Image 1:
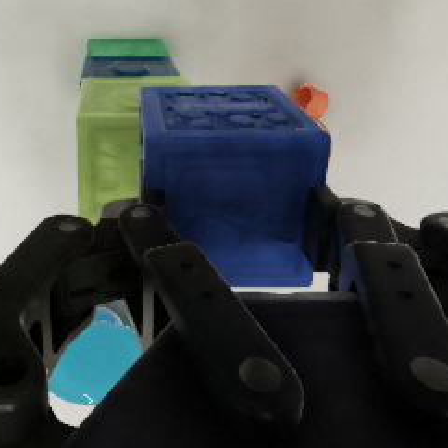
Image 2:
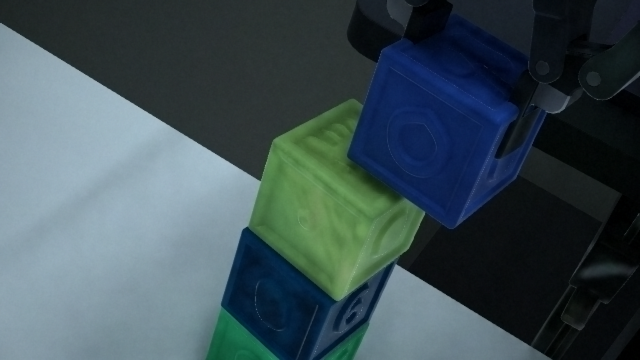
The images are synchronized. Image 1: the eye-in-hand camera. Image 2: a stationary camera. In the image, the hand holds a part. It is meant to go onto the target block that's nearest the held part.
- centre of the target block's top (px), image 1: [140, 173]
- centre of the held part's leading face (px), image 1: [205, 147]
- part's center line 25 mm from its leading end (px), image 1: [216, 175]
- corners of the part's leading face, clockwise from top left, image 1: [139, 85], [277, 83], [266, 203], [139, 204]
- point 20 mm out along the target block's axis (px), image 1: [144, 198]
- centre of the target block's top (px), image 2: [362, 151]
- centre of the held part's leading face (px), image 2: [431, 169]
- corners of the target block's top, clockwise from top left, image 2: [273, 137], [352, 94], [448, 164], [373, 216]
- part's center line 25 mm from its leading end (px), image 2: [450, 121]
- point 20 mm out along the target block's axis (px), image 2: [376, 114]
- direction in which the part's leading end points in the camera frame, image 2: [-0.24, 0.75, 0.61]
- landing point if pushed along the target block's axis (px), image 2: [429, 175]
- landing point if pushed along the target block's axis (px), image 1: [203, 143]
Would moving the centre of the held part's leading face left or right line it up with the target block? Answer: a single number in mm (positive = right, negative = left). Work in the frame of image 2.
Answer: -29.4
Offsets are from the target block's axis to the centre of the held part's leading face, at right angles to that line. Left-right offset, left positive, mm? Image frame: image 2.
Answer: -29.4 mm
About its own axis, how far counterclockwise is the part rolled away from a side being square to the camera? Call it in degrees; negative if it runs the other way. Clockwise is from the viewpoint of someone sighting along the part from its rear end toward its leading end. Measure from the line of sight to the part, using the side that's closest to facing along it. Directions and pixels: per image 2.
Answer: -21
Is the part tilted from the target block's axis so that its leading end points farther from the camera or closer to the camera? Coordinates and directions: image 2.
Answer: closer
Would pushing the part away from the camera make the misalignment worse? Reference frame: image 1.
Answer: No
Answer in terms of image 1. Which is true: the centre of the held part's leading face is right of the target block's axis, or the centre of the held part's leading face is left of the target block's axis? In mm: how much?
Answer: 28.9 mm right
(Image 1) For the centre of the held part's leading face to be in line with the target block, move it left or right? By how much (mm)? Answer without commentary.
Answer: 28.9 mm left
